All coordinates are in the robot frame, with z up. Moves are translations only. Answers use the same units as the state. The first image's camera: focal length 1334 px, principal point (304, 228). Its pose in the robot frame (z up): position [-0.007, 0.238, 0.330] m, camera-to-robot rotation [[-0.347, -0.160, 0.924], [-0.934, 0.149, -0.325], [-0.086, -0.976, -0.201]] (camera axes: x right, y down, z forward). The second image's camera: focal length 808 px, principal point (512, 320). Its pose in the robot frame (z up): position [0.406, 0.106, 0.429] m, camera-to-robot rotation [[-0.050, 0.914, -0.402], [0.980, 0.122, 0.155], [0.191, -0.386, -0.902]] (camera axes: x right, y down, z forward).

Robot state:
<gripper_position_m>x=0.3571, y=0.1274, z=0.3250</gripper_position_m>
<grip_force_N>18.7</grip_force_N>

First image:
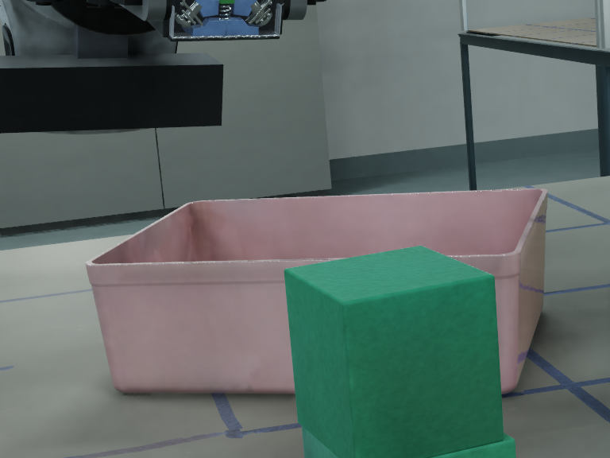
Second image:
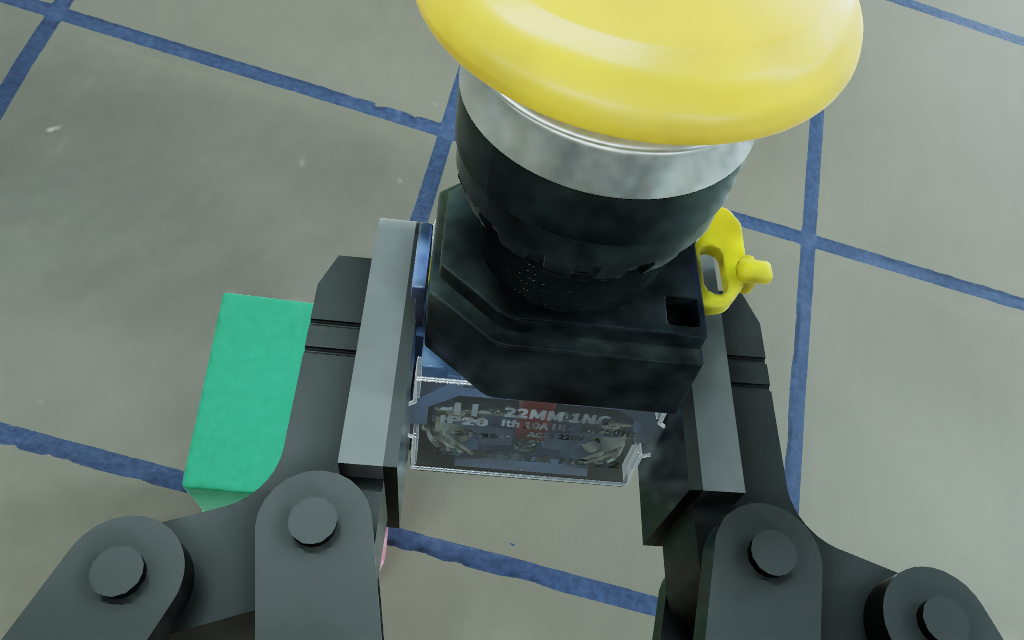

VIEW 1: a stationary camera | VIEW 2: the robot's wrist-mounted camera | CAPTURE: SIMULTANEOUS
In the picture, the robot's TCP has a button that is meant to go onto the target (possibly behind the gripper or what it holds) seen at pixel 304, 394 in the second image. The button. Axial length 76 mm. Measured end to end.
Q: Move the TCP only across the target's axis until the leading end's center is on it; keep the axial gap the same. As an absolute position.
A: x=0.3365, y=0.0883, z=0.3250
